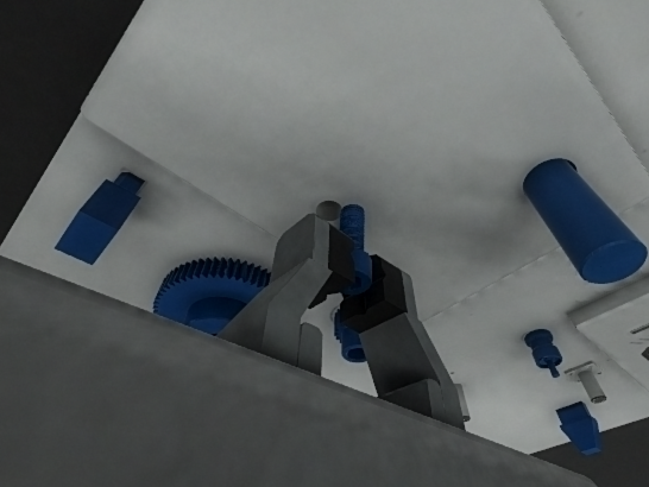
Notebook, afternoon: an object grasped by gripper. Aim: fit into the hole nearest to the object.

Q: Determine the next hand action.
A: Tilt the object's back end 3° right and 5° toward the camera, pivoting on its leading end. Move the object 8 mm left. Then guide it straight in.
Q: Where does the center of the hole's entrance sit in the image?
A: (329, 211)
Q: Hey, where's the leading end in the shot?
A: (352, 212)
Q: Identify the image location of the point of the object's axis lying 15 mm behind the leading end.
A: (351, 246)
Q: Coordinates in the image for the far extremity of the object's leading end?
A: (352, 220)
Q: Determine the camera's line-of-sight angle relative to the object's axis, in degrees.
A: 45°
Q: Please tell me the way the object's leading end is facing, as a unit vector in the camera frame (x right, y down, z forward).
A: [0.04, -0.68, 0.73]
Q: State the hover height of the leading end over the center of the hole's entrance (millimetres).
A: 1 mm
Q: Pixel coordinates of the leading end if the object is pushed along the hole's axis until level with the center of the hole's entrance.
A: (352, 210)
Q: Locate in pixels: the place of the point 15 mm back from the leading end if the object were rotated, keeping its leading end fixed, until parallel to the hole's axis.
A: (354, 243)
